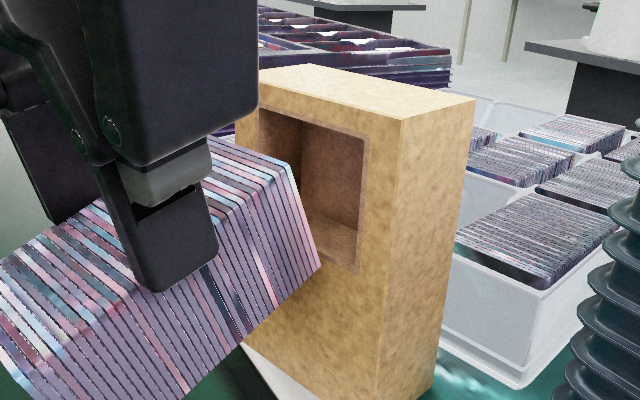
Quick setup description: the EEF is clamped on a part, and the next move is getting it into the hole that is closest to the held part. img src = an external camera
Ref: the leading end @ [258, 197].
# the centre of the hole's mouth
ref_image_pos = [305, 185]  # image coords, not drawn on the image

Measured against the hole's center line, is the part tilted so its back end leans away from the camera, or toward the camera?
away

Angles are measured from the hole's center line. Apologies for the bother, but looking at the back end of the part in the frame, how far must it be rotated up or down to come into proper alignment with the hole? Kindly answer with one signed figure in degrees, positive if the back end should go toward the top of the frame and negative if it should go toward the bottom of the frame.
+18°

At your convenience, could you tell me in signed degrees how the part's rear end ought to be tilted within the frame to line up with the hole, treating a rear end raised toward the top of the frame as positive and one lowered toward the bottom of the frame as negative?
+18°

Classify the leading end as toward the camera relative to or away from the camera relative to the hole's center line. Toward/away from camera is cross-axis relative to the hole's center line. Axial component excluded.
away

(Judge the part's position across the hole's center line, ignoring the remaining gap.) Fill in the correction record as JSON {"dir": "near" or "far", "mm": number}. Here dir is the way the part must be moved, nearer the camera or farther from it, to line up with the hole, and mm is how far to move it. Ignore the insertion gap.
{"dir": "near", "mm": 11.8}
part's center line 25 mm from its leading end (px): [203, 240]
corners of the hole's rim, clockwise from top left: [258, 106], [364, 139], [354, 269], [259, 220]
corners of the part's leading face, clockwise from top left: [195, 129], [289, 163], [322, 267], [234, 222]
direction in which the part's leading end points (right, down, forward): [0.66, -0.57, 0.49]
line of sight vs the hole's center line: 49 degrees
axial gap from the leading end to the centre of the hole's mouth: 12.2 mm
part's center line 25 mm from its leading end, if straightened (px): [197, 217]
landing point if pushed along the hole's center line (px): [283, 188]
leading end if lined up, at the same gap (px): [278, 194]
